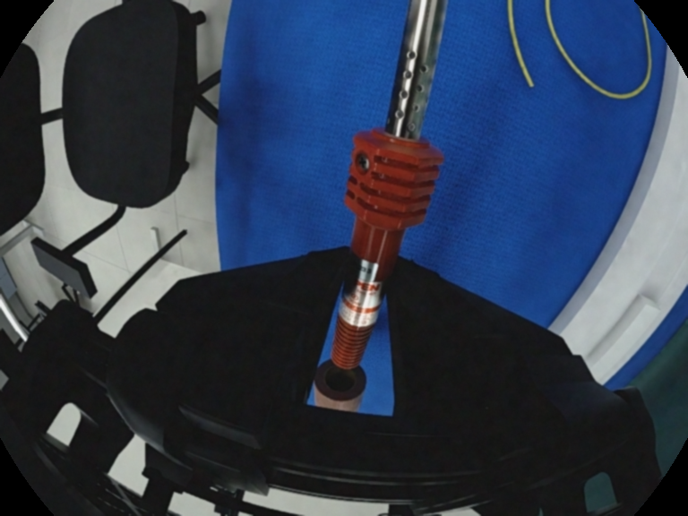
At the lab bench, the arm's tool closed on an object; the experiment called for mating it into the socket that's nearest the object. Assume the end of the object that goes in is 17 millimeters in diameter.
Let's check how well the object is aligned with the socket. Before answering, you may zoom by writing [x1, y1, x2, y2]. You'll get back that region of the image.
[230, 240, 400, 410]
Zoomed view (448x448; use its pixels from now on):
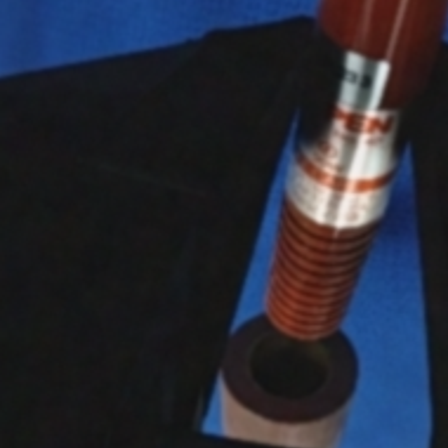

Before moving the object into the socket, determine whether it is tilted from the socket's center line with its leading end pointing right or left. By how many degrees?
4° left

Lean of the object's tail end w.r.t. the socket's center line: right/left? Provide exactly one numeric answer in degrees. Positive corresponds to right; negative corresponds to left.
+4

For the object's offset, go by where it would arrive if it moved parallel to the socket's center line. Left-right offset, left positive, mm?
-1.9 mm

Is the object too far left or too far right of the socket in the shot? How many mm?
Right, 1.9 mm

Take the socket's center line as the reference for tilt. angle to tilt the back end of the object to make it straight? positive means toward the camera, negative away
-5°
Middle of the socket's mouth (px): (289, 363)
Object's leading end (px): (305, 305)
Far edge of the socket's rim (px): (293, 331)
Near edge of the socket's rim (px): (285, 397)
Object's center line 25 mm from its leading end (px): (324, 235)
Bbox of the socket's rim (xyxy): [249, 331, 330, 397]
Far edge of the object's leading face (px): (309, 271)
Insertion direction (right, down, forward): [-0.06, 0.83, 0.55]
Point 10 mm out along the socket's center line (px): (292, 340)
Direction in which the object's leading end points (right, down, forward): [-0.13, 0.77, 0.62]
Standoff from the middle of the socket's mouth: 24.2 mm
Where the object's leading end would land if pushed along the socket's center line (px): (298, 364)
